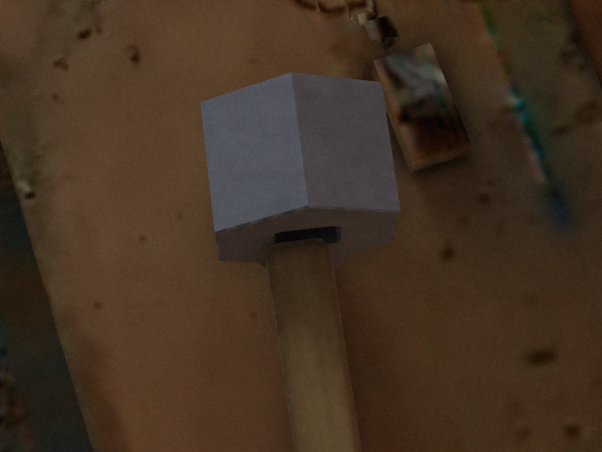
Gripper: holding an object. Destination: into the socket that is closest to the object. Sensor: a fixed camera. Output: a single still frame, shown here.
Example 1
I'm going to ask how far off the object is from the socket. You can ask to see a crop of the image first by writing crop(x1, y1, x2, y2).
crop(170, 110, 500, 440)
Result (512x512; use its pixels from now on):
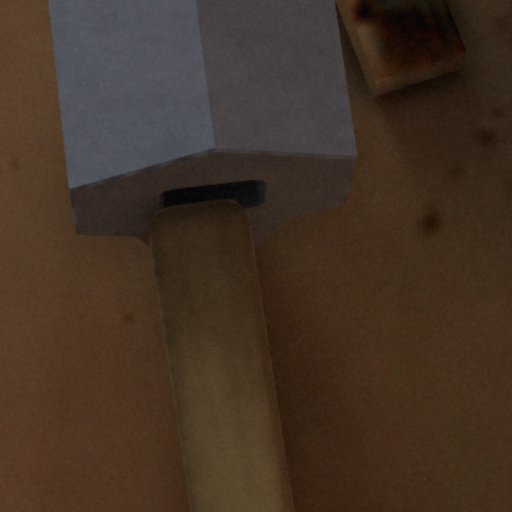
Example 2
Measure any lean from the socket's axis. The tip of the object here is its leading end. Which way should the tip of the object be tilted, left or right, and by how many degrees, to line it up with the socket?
Right, 1.5 degrees
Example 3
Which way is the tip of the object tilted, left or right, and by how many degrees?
Left, 1.5 degrees
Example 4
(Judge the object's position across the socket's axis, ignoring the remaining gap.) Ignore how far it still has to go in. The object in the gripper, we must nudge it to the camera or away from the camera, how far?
To the camera, 5.6 mm.
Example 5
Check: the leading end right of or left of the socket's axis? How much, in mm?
3.6 mm left
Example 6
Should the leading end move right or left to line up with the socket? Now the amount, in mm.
3.6 mm right
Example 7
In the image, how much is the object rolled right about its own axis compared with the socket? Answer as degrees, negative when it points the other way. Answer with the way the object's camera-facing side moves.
-0.2
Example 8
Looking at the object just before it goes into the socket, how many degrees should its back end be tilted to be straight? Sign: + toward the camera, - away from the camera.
-6.6°
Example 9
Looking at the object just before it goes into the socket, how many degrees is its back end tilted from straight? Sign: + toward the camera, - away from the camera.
+6.6°
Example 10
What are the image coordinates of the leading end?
[196, 217]
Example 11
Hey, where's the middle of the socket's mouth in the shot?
[212, 198]
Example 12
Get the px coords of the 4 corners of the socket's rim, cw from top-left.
[159, 190], [267, 178], [264, 206], [160, 218]
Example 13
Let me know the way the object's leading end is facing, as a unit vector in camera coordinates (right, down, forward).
[-0.14, -0.91, 0.39]
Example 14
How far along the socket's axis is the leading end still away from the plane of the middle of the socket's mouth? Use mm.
1.8 mm
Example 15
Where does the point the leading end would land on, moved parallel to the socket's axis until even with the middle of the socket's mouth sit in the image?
[195, 208]
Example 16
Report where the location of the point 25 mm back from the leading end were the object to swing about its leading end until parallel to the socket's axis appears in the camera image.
[212, 341]
